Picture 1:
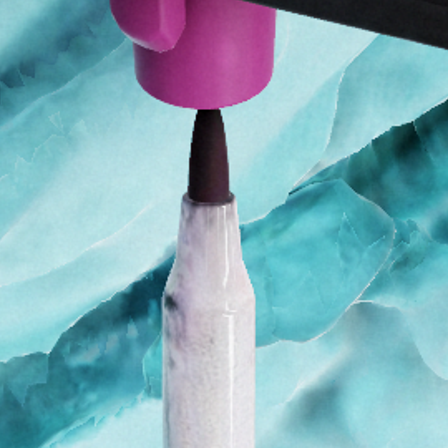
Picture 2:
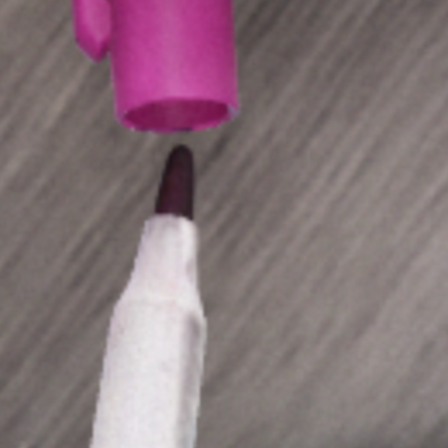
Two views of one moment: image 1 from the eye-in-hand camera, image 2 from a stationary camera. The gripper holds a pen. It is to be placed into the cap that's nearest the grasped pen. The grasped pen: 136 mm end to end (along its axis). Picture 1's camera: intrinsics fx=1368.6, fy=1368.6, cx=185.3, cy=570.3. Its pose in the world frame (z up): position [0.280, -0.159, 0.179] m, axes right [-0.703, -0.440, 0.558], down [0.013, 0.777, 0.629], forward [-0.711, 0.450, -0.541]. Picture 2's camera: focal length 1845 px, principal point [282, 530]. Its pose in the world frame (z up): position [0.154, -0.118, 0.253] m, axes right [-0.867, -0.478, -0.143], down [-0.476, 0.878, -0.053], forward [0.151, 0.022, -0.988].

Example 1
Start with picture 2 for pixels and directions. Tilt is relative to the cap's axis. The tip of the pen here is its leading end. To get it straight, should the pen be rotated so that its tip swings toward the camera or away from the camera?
Toward the camera

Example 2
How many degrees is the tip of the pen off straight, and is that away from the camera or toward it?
11°, away from the camera

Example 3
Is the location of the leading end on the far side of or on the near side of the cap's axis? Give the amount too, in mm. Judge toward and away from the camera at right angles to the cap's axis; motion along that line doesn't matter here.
0.3 mm to the near side

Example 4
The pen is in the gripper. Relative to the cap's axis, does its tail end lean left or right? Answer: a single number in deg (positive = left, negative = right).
11

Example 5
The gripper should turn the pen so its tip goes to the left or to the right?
So the tip goes to the left.

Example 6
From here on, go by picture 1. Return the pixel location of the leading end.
[208, 104]

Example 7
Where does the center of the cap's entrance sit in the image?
[203, 72]

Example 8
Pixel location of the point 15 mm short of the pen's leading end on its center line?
[208, 282]

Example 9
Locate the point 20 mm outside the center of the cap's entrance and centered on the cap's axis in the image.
[204, 278]

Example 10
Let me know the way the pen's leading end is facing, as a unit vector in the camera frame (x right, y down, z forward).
[-0.01, -0.82, -0.57]

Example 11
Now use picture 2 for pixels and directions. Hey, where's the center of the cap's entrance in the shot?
[177, 116]

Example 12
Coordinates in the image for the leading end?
[182, 145]

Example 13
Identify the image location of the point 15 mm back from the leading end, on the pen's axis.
[161, 307]

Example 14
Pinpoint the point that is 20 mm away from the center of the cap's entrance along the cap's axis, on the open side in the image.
[195, 344]

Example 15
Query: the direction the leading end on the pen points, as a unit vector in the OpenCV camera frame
[0.11, -0.96, 0.25]

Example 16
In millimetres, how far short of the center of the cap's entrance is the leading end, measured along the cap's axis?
2.7 mm

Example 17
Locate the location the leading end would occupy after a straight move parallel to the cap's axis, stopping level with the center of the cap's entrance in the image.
[180, 115]

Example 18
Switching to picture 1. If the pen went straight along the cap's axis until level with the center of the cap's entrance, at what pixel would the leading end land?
[208, 73]

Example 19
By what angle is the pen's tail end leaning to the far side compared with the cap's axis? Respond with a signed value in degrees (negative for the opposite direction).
-16
